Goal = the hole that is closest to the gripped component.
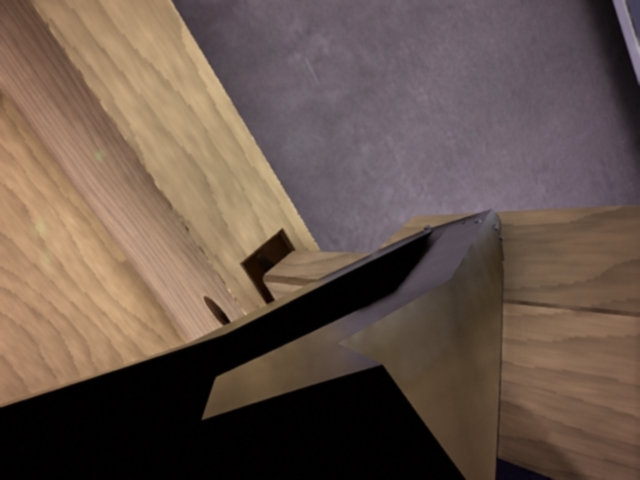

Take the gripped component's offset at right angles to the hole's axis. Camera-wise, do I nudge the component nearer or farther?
nearer
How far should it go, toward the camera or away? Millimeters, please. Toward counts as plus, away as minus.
+2 mm
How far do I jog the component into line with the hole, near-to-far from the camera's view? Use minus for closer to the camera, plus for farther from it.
-2 mm
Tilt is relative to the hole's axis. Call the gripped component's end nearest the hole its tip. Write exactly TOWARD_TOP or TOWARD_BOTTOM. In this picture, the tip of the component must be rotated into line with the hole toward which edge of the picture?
TOWARD_TOP
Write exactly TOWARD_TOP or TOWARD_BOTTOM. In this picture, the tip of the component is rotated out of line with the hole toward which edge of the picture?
TOWARD_BOTTOM
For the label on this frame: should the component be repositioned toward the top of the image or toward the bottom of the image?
Top
